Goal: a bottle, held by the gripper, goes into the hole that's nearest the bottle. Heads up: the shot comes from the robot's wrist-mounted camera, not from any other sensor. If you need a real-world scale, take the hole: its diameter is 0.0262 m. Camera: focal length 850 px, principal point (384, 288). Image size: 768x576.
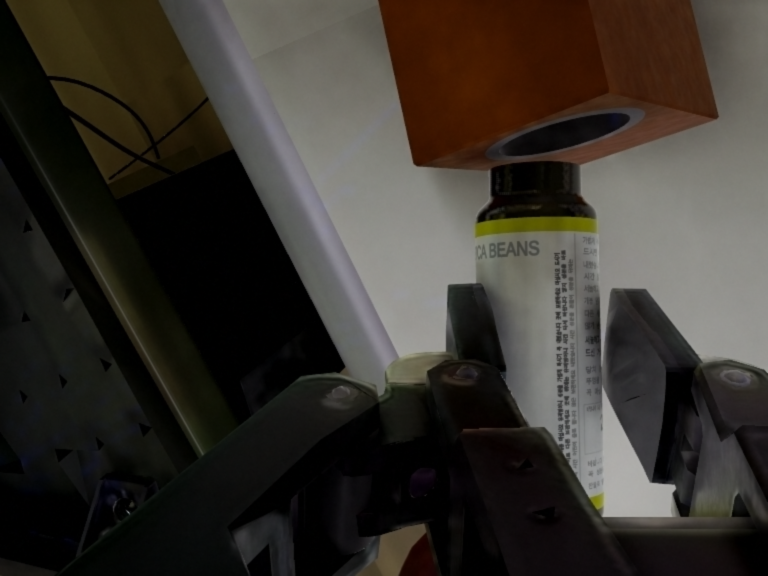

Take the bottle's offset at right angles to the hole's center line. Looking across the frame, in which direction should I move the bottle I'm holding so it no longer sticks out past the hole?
To the right.

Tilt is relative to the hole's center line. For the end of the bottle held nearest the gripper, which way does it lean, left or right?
left

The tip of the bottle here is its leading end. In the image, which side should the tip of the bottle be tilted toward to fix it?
Left

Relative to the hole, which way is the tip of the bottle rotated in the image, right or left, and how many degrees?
Right, 11 degrees
